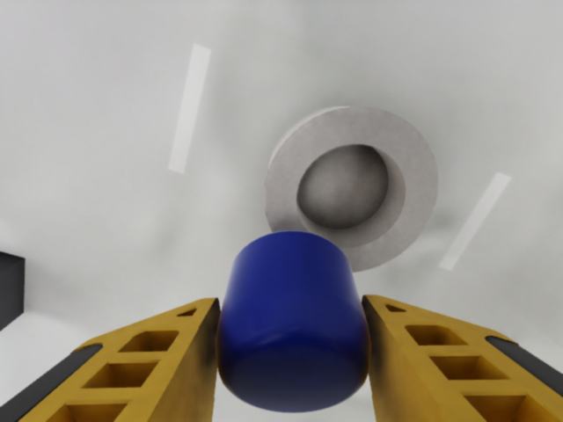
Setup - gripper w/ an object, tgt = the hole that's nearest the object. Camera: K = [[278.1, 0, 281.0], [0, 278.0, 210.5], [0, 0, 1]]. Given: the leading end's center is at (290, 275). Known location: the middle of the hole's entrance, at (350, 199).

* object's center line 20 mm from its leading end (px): (291, 322)
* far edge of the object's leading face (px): (306, 311)
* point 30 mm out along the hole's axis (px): (373, 229)
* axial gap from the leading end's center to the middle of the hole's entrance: 20.3 mm
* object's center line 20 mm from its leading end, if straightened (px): (292, 312)
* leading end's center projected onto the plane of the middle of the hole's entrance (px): (289, 248)

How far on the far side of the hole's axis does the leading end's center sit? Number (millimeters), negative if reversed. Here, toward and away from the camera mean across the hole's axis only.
13.9

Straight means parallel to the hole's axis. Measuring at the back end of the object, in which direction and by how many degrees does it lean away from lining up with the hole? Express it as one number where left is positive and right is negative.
+4°

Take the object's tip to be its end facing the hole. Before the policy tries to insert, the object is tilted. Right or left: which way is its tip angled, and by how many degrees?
Right, 4 degrees

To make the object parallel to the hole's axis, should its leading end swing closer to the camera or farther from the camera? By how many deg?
11° farther
